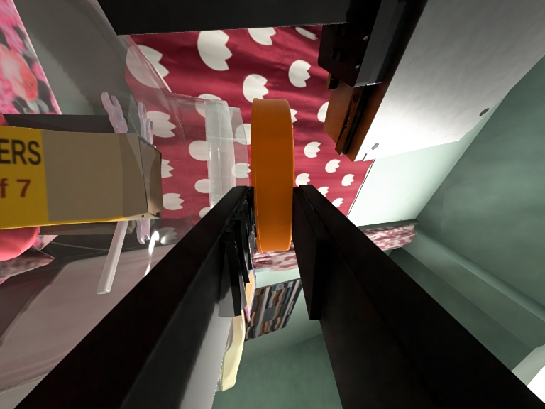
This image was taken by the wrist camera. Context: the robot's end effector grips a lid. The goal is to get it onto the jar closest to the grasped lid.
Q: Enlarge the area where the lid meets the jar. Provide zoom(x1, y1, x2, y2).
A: zoom(140, 30, 440, 330)
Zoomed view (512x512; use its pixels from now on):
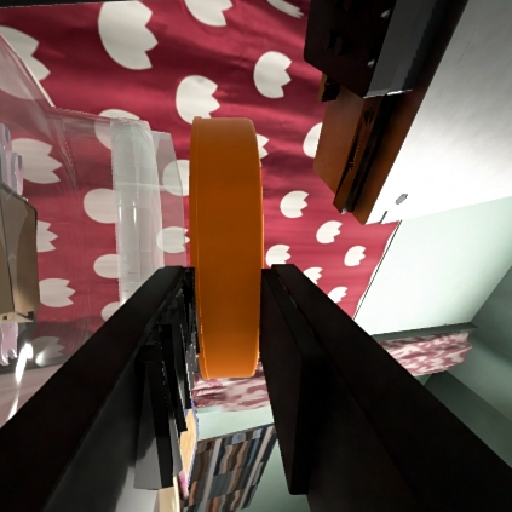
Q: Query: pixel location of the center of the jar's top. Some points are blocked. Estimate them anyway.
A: (162, 259)
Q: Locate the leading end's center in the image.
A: (204, 257)
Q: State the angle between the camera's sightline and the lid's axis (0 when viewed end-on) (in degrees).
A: 86
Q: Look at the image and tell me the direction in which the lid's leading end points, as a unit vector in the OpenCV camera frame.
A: [-1.00, 0.02, -0.01]
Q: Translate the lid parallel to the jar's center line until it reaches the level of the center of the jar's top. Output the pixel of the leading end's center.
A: (163, 257)
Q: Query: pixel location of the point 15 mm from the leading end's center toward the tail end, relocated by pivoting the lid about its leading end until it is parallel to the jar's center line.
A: (233, 257)
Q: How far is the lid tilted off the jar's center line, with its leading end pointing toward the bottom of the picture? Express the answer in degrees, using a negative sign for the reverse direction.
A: +1
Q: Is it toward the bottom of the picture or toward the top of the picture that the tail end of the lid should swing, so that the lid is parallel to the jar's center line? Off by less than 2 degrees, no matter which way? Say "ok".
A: ok
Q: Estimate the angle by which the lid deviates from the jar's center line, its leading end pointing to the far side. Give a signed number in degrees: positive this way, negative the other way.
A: +20
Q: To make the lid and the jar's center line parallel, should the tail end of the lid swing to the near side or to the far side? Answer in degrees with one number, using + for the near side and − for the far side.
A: -20
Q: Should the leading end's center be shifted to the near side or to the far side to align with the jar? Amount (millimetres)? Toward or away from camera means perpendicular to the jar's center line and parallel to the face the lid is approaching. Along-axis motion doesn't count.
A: Can't tell exactly from this view: somewhere between 13.0 mm to the near side and 5.0 mm to the far side. I'd look again from closer, or from another side.
